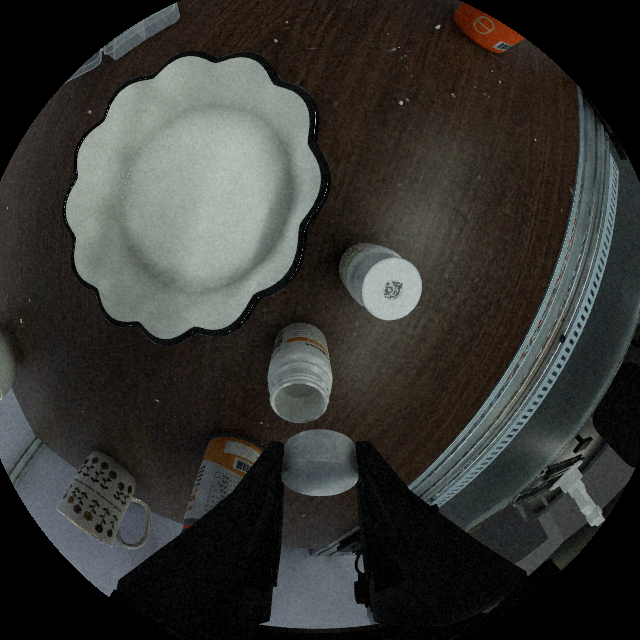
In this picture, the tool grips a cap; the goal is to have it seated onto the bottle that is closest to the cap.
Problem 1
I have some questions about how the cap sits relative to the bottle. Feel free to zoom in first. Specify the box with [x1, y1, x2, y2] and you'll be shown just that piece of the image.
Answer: [220, 340, 400, 520]
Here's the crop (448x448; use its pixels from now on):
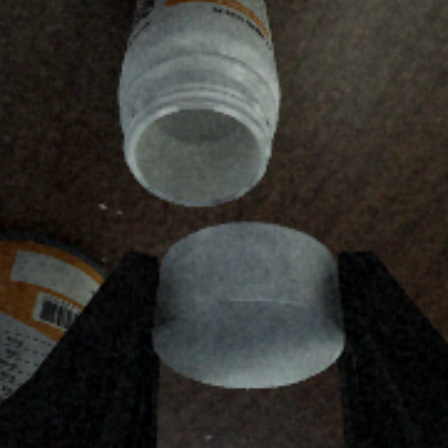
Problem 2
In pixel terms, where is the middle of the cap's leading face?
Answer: (248, 277)
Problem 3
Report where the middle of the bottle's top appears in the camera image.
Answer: (197, 159)
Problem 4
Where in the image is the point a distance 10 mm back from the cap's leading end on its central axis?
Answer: (248, 325)
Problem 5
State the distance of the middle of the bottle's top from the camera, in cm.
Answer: 10.7 cm
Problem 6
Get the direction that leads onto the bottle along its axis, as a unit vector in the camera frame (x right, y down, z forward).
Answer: [-0.06, -0.37, 0.93]
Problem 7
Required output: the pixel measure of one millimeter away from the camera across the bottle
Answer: 4.2
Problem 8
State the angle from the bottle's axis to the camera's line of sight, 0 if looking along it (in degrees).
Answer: 42 degrees
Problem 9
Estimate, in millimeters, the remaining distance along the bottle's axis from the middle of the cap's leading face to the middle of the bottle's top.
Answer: 17 mm
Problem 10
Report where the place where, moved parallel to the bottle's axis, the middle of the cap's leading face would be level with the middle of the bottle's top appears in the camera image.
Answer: (243, 207)
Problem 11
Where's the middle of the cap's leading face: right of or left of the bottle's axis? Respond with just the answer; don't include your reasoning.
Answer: right
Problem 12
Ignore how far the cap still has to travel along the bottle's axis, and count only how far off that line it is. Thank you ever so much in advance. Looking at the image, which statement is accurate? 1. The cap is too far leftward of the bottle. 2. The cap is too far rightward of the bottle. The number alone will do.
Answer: 2
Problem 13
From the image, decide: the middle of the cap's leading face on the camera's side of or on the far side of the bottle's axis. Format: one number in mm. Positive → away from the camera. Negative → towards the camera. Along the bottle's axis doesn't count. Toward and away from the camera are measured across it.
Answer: 13
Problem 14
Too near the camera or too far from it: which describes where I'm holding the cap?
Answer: Too far from it.
